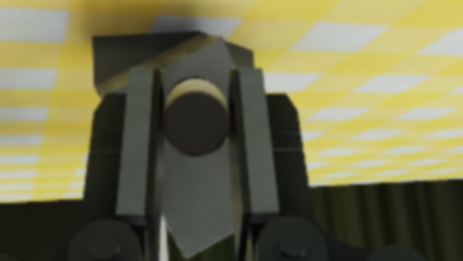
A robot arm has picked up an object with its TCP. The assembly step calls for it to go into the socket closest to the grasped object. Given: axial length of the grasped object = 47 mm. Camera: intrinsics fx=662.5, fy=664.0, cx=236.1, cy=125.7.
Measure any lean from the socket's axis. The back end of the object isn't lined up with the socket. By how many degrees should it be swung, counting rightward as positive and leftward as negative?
+12°
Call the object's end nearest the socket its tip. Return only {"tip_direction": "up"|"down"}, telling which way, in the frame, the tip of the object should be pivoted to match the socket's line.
{"tip_direction": "up"}
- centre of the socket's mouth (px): [194, 104]
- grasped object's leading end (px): [195, 107]
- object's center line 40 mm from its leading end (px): [195, 120]
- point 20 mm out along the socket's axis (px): [210, 113]
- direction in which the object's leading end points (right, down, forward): [-0.06, -0.09, 0.99]
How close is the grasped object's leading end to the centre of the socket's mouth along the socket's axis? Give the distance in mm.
Can't tell exactly from nearly end-on: probably 11 to 31 mm. A look from the side would help.
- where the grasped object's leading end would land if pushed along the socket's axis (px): [183, 100]
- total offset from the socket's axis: 3.5 mm
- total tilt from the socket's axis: 13 deg
